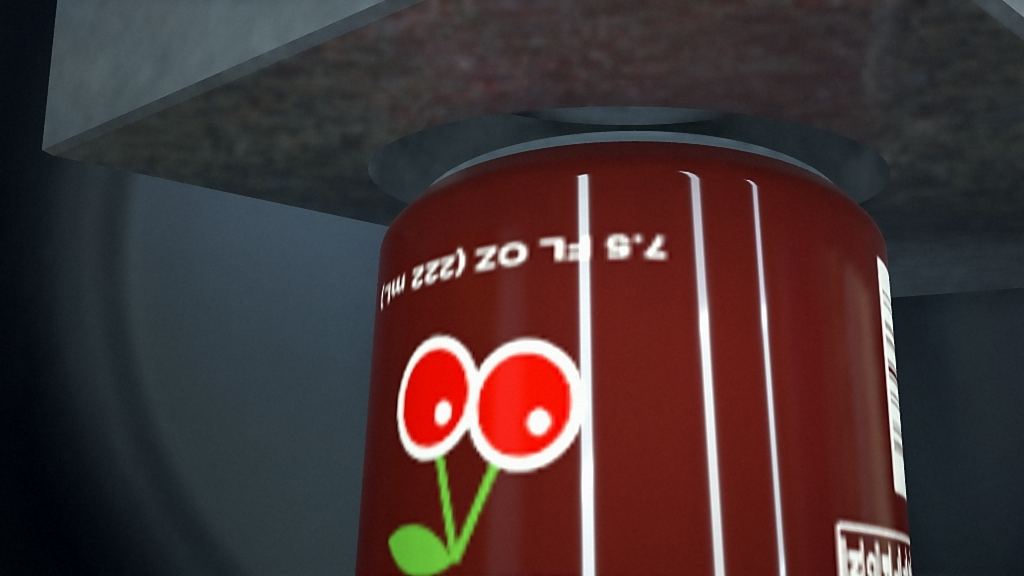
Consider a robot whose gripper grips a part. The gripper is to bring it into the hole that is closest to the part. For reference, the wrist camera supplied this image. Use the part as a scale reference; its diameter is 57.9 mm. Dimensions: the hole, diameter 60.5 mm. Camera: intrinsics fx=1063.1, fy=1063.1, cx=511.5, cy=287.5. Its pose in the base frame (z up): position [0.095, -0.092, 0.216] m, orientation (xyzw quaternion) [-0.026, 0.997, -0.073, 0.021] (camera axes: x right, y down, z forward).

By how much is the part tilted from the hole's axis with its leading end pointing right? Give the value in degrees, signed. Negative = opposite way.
-1
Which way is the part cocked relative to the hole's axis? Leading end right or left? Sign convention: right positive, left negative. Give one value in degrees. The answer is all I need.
-1
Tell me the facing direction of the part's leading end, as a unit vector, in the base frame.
[0.02, -0.99, -0.17]
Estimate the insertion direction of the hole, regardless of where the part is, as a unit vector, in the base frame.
[0.02, -1.00, 0.00]
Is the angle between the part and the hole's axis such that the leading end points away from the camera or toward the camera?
away
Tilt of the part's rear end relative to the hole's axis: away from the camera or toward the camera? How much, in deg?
10° toward
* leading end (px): (626, 222)
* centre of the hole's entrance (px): (622, 186)
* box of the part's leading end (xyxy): [410, 125, 851, 289]
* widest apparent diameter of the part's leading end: 441 px
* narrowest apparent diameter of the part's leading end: 165 px
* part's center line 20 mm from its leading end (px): (626, 386)
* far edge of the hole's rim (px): (622, 235)
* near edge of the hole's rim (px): (623, 106)
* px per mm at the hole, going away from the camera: 2.0
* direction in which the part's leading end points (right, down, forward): [0.03, -0.95, 0.31]
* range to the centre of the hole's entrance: 12.9 cm
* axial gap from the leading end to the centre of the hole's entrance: 4.4 mm
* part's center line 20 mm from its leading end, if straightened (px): (623, 390)
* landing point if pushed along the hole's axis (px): (627, 186)
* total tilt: 10°
